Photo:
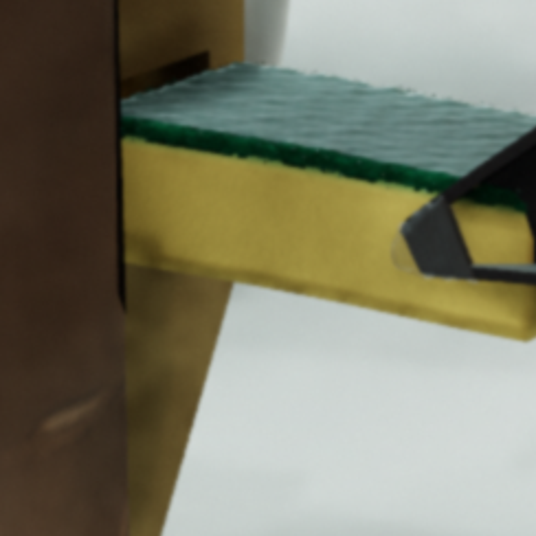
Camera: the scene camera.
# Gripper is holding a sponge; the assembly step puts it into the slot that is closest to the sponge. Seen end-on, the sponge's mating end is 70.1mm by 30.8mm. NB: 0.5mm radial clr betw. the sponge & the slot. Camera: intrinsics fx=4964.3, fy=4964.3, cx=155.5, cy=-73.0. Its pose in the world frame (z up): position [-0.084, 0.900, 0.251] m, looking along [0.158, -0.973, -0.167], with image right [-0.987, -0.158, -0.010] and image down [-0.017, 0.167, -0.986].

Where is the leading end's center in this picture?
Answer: (155, 150)
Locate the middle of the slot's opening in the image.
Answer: (130, 152)
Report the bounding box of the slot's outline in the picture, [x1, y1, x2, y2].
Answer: [46, 49, 210, 261]
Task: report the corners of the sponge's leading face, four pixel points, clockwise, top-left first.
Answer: (80, 106), (236, 55), (226, 192), (70, 251)
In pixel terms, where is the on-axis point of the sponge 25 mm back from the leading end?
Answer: (262, 170)
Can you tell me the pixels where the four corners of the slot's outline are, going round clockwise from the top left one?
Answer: (46, 107), (209, 49), (210, 194), (47, 261)
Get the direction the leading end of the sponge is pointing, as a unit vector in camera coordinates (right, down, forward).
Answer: [-0.88, -0.14, 0.45]
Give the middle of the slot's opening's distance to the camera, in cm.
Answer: 103.4 cm
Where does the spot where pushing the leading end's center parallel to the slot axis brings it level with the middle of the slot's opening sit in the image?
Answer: (139, 148)
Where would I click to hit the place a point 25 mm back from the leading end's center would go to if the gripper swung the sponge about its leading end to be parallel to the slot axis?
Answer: (262, 161)
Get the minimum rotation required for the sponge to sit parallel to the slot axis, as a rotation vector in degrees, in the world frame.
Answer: [1, 4, 0]
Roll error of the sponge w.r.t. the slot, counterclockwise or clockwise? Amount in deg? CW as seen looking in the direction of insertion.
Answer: clockwise, 1°
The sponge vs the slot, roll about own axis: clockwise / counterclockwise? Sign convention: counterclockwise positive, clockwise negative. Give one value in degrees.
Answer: -1
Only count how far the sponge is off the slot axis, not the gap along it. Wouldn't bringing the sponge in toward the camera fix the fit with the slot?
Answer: Yes
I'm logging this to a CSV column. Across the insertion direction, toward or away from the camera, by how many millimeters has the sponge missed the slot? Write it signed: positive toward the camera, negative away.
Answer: -3.8
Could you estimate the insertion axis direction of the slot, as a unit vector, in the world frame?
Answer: [0.95, -0.33, 0.00]
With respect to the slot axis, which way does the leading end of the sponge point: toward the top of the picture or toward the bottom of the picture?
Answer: up
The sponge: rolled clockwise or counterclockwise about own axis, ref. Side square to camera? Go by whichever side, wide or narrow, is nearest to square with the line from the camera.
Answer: counterclockwise
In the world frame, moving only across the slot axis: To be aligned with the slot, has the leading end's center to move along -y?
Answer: no
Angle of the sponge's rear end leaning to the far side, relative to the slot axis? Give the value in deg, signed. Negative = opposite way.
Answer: 1
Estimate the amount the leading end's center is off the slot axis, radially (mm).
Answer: 3.9 mm
